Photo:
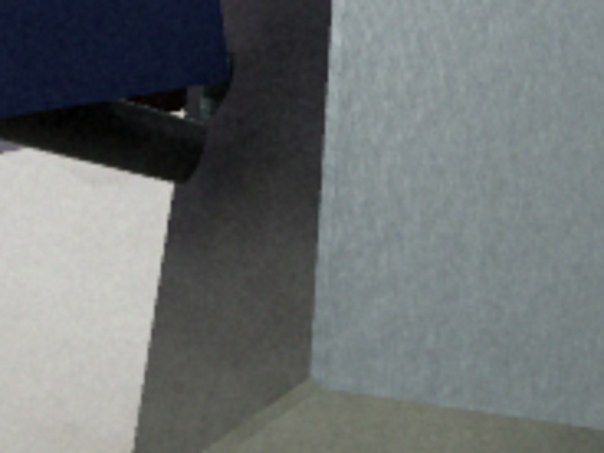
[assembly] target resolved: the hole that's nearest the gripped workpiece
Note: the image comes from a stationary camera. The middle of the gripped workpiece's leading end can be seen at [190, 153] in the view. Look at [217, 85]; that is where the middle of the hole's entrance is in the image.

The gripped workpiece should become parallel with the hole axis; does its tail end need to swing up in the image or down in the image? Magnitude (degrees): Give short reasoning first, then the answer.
Leading end at [190, 153]
10 mm back along its center line: [41, 114]
If it were straight, that would be at [41, 112]
The difference has a component of 1.9 px down in the image
At about 15.16 px/mm, that's 1.9 / 15.16 = 0.1 mm
Its tail end leans asin(0.1 / 10) = 1° that way, so its leading end points up in the image
Final answer: Up, 1°

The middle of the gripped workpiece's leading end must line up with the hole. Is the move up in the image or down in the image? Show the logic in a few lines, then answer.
Leading end at [190, 153], hole at [217, 85]
Gap along the axis ≈ 1.7 mm
Pushed straight in, it lands at [213, 159]
Its miss has a component of 73.0 px down in the image
Scale that way ≈ 13.21 px/mm
Offset = 73.0 / 13.21 = 5.5 mm
Final answer: Up

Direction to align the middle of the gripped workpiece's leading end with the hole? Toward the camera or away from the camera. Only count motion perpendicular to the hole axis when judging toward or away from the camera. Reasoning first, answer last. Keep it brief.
Leading end at [190, 153], hole at [217, 85]
Gap along the axis ≈ 1.7 mm
Pushed straight in, it lands at [213, 159]
Its miss has a component of 22.3 px toward the camera
Scale that way ≈ 4.25 px/mm
Offset = 22.3 / 4.25 = 5.2 mm
Final answer: Away

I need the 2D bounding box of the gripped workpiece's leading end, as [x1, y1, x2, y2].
[176, 122, 205, 184]

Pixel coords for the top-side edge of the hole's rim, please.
[230, 50]

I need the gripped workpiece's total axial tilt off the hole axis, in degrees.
1°
